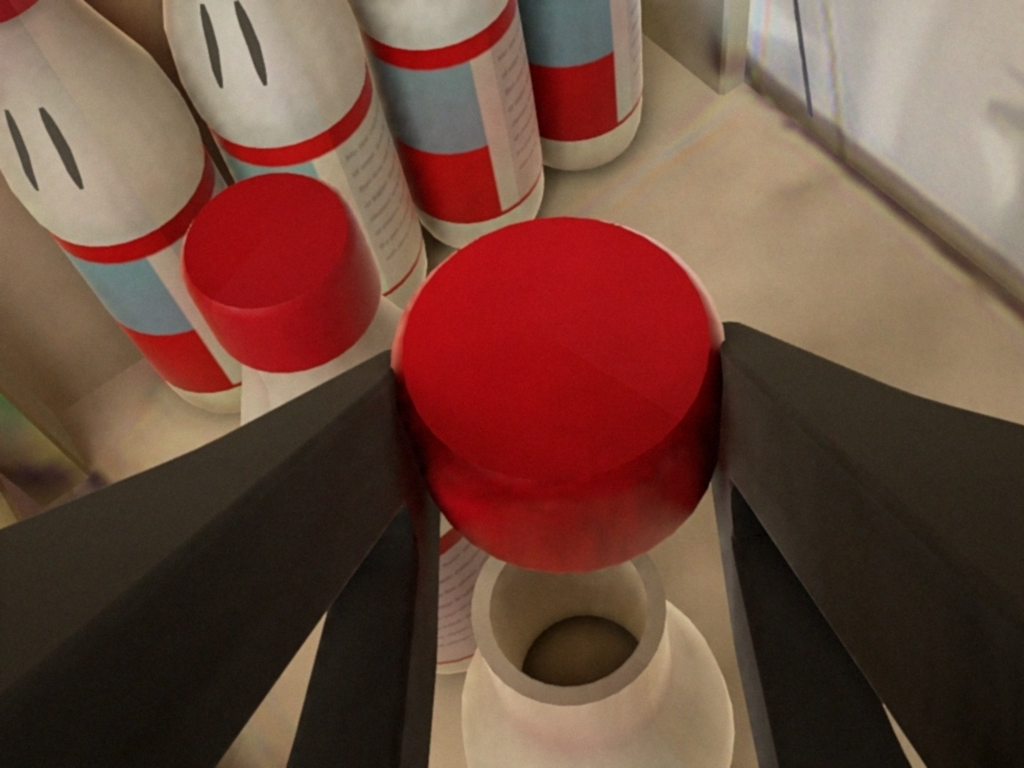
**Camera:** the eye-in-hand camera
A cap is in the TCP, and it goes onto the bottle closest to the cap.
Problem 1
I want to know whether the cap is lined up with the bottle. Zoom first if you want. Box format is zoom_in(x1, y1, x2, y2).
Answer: zoom_in(290, 188, 870, 768)
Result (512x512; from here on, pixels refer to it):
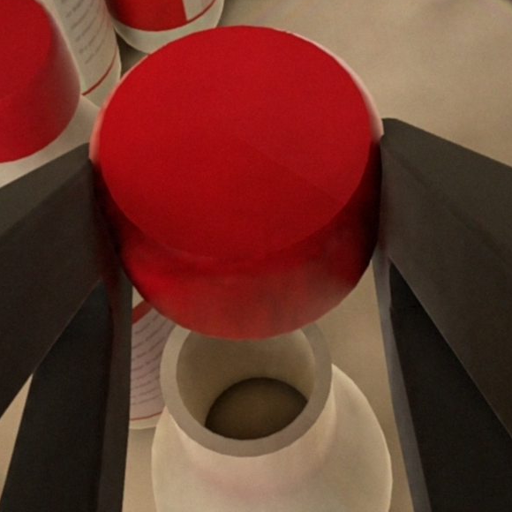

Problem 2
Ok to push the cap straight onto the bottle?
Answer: No. Move the cap 3.4 mm left and 3.2 mm toward the camera. Then push it straight on.

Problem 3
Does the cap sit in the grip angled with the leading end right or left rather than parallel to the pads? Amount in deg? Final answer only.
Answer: 0°
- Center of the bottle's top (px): [245, 370]
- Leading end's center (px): [245, 213]
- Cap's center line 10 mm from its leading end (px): [236, 160]
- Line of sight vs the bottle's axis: 18°
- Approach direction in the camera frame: [0.12, 0.48, 0.87]
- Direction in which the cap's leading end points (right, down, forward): [0.11, 0.49, 0.87]
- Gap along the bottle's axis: 35.0 mm
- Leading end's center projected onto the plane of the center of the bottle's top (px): [267, 340]
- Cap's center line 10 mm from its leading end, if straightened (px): [235, 161]
